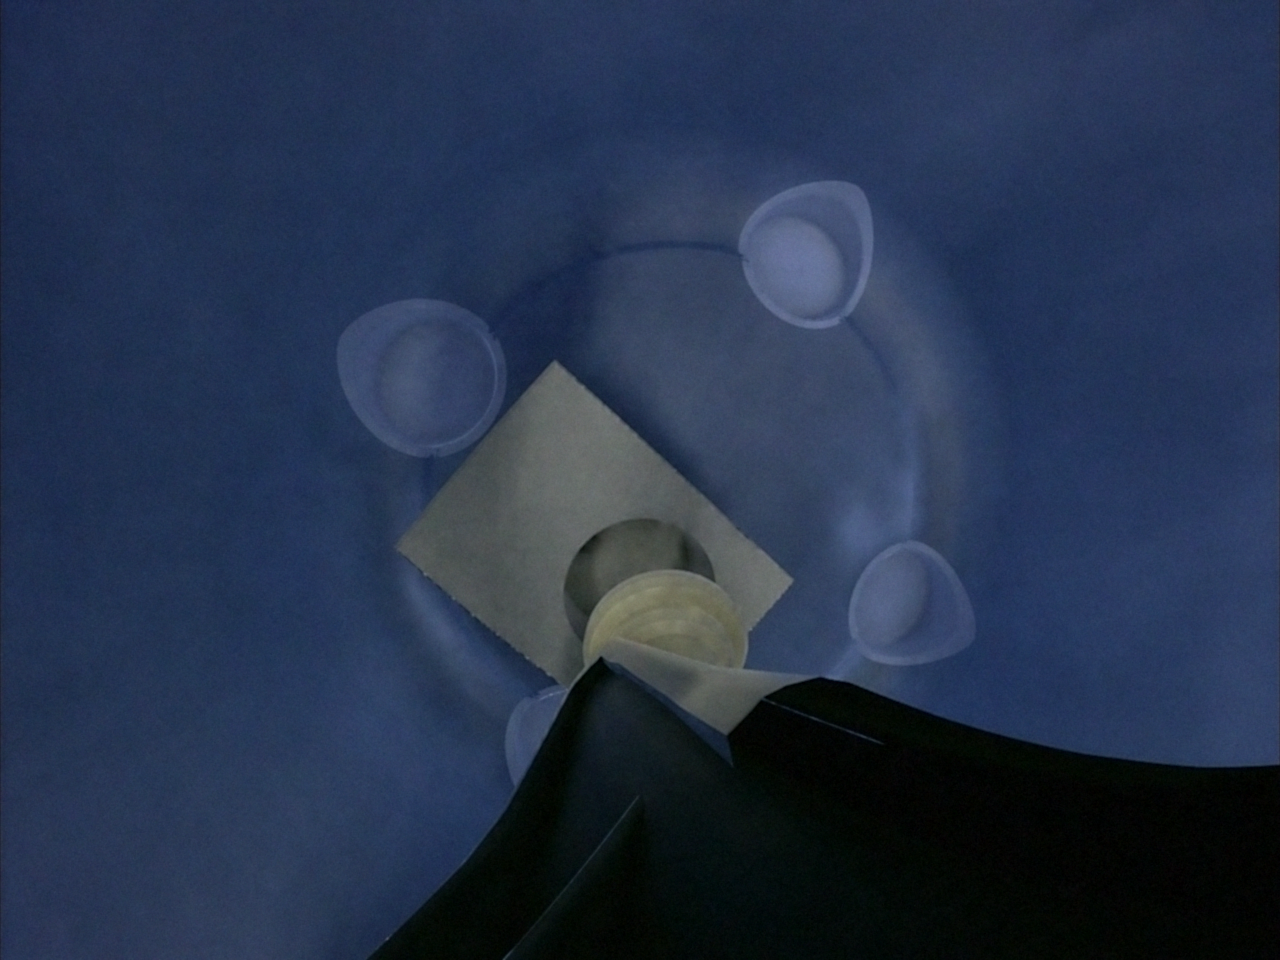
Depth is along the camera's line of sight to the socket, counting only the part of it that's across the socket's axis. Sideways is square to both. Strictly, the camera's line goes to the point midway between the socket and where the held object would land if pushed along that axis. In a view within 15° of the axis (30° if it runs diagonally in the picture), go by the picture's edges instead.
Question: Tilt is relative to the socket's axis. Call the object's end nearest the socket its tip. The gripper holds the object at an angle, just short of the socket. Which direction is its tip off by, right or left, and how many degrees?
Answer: Right, 8 degrees

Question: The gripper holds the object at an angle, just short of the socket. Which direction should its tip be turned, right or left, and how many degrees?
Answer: Left, 8 degrees

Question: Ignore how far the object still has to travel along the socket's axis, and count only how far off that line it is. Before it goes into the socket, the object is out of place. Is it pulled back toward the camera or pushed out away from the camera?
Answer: Pushed out

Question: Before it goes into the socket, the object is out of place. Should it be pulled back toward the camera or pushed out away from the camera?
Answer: Pulled back

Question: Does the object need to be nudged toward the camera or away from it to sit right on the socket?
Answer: Toward it

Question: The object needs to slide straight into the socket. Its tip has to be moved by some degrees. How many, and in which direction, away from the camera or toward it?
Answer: 5 degrees, away from the camera.

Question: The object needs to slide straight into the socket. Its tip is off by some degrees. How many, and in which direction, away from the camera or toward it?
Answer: 5 degrees, toward the camera.

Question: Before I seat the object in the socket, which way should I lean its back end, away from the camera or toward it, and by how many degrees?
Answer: Toward the camera, by 5 degrees.
